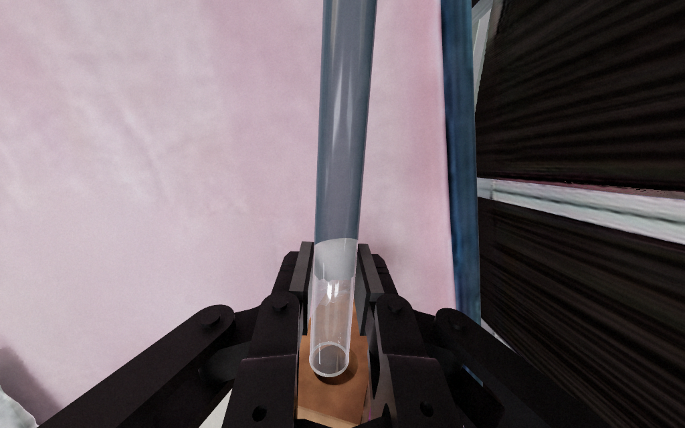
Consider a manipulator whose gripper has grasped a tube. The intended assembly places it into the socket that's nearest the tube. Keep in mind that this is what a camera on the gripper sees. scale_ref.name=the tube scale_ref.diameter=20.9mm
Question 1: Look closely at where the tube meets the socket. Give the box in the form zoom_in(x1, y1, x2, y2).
zoom_in(220, 190, 430, 400)
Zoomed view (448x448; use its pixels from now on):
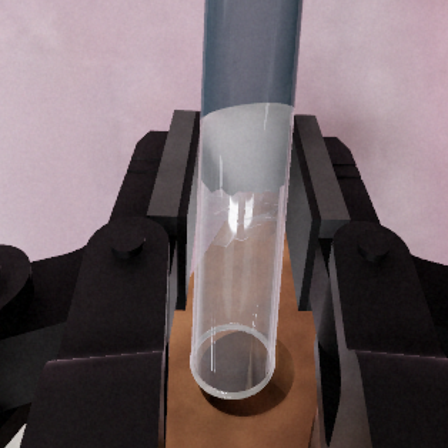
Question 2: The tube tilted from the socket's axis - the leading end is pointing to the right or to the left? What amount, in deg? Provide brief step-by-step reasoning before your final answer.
Leading end at (232, 361)
50 mm back along its center line: (243, 173)
If it were straight, that would be at (226, 174)
The difference has a component of 17.6 px to the right
At about 4.49 px/mm, that's 17.6 / 4.49 = 3.9 mm
Its back end leans asin(3.9 / 50) = 4° that way, so its leading end points to the left
Answer: Left, 4 degrees
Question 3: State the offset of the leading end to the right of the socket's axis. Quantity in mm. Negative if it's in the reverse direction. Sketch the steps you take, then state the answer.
Leading end at (232, 361), socket at (246, 369)
Gap along the axis ≈ 2.0 mm
Pushed straight in, it lands at (232, 368)
Its miss has a component of 13.3 px to the left
Scale that way ≈ 4.07 px/mm
Offset = 13.3 / 4.07 = 3.3 mm
Answer: -3.3
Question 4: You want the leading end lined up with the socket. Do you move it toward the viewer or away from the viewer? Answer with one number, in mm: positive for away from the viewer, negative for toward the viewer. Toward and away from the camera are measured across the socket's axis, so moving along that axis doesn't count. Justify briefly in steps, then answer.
Leading end at (232, 361), socket at (246, 369)
Gap along the axis ≈ 2.0 mm
Pushed straight in, it lands at (232, 368)
Its miss has a component of 1.9 px away from the viewer
Scale that way ≈ 3.57 px/mm
Offset = 1.9 / 3.57 = 0.5 mm
Answer: -0.5
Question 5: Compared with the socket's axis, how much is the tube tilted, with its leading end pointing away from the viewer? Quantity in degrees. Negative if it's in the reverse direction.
0
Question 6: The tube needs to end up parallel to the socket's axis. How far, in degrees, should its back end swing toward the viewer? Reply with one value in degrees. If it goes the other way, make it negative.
0
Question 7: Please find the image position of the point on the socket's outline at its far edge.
(244, 330)
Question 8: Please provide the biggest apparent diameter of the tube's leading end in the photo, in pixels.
85 px
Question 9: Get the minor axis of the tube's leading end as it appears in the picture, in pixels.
73 px
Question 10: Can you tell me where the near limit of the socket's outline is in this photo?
(248, 416)
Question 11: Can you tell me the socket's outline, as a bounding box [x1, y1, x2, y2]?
[197, 330, 294, 416]
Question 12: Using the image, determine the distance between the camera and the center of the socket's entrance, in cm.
13.9 cm
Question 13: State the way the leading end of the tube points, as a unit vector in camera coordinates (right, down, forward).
[-0.06, 0.98, 0.20]
